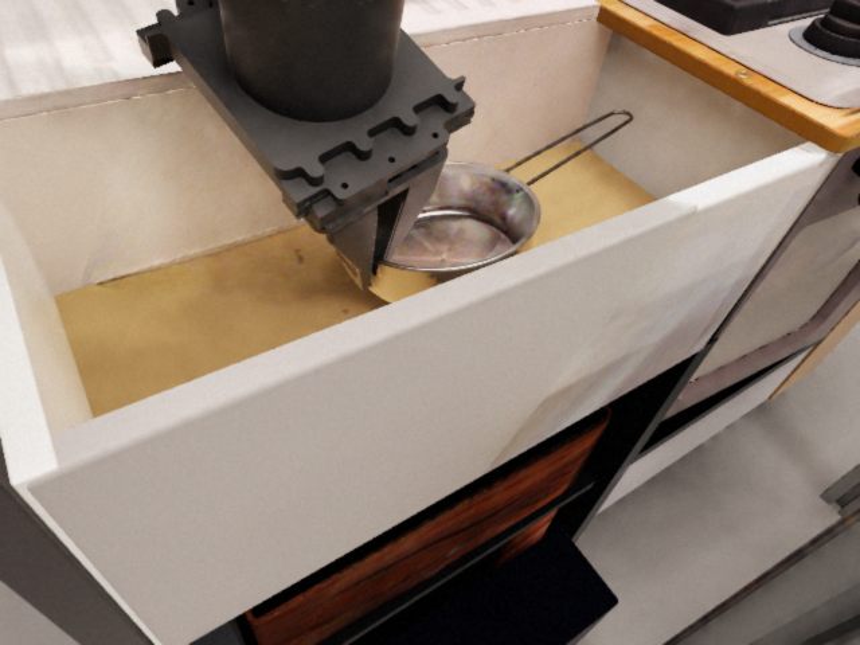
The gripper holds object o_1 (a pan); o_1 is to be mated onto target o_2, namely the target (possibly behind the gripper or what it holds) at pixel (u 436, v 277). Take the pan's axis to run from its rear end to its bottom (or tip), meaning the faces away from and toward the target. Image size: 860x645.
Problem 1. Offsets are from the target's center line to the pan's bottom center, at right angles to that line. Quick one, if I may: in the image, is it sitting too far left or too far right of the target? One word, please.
right
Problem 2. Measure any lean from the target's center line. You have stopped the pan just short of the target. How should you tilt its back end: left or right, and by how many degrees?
Right, 9°
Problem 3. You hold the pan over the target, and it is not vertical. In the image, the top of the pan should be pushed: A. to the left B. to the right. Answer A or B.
B
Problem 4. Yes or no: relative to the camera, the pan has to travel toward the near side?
Yes
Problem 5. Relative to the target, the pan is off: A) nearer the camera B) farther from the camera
B
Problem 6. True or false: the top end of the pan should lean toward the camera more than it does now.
True
